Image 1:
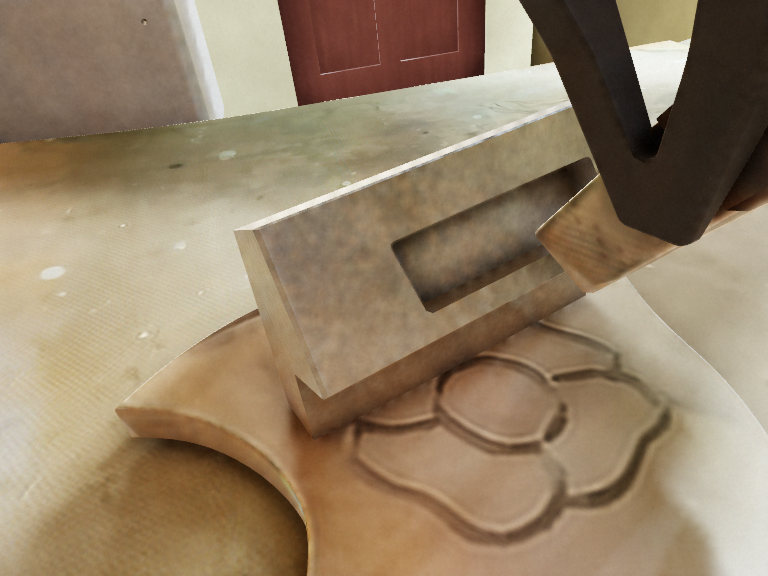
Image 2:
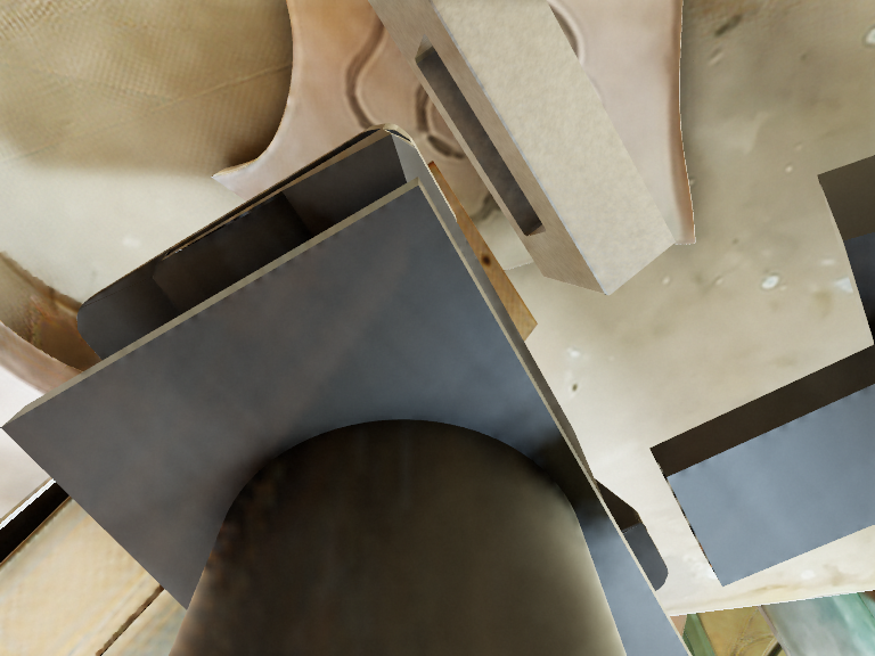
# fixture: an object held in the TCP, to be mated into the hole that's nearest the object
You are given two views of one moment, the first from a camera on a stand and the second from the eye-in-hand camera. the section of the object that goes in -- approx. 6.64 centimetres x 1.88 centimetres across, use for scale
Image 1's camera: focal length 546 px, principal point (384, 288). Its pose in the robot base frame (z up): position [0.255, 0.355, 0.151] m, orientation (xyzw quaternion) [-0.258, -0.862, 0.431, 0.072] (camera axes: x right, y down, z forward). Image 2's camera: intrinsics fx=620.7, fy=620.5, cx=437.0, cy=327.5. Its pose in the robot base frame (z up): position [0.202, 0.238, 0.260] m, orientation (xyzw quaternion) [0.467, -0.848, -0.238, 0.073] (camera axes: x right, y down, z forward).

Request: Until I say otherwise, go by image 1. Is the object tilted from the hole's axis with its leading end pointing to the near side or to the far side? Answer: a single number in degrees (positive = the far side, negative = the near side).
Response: 9
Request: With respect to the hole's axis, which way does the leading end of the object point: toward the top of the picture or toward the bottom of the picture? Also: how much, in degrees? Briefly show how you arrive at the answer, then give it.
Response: Leading end at (653, 219)
10 mm back along its center line: (683, 200)
If it were straight, that would be at (690, 218)
The difference has a component of 18.1 px toward the top of the picture
At about 4.36 px/mm, that's 18.1 / 4.36 = 4.2 mm
Its rear end leans asin(4.2 / 10) = 25° that way, so its leading end points toward the bottom of the picture
So: down, 25 degrees
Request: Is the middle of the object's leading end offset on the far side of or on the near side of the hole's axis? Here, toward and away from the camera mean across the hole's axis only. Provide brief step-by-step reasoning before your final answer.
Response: Image 1: leading end at (653, 219), hole at (513, 230)
Image 2: leading end at (473, 255), hole at (480, 146)
Let g be the gap along the axis, d the offset away from image 1's camera, and s the offset downward in image 1
s ≈ -2.2 mm
In image 1 it looks 33.9 mm out along the axis: 0.61 g + 0.8 d + 0.01 s = 33.9
In image 2 it looks 21.2 mm out along the axis: 0.95 g + 0.15 d + 0.28 s = 21.2
Solving: g = 18.5 mm, d = 28.3 mm
So: far side
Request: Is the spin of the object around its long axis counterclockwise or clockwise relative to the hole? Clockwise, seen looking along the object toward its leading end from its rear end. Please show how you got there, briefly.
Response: Across its leading end, its midline runs from (633, 187) to (674, 251)
Matched to the hole, that would run from (632, 188) to (675, 251)
So it's rolled about 2° clockwise
So: clockwise
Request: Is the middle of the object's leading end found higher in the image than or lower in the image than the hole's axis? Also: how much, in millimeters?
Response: higher, 2.2 mm
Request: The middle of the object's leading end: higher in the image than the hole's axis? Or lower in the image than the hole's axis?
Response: higher
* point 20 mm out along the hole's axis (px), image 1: (568, 230)
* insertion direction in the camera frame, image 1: [-0.41, -0.09, 0.91]
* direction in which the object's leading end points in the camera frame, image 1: [-0.23, 0.32, 0.92]
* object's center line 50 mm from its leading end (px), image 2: (376, 360)
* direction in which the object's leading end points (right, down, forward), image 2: [0.58, -0.65, 0.50]
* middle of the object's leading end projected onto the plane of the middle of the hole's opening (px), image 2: (518, 220)
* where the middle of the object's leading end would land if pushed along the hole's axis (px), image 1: (597, 220)
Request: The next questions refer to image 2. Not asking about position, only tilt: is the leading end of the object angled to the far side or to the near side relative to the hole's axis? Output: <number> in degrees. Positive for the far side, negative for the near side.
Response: 25
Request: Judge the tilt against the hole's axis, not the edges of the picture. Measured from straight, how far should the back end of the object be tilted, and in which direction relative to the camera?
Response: 25°, away from the camera
